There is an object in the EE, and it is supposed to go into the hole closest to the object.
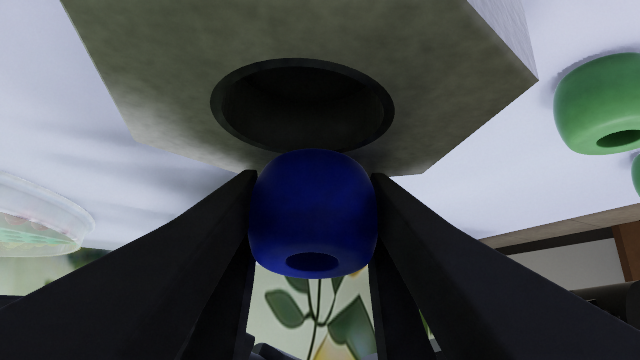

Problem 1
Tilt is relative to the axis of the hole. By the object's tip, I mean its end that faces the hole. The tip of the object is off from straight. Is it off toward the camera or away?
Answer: away
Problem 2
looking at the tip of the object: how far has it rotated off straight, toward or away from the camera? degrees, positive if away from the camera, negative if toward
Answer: +11°
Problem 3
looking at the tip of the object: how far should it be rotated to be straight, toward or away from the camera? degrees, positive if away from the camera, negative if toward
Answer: -11°
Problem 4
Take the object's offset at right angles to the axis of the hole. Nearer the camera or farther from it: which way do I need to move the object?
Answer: Nearer the camera.
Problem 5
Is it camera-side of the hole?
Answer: No.
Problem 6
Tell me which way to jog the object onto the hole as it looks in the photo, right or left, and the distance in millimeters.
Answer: Left, 2.9 millimeters
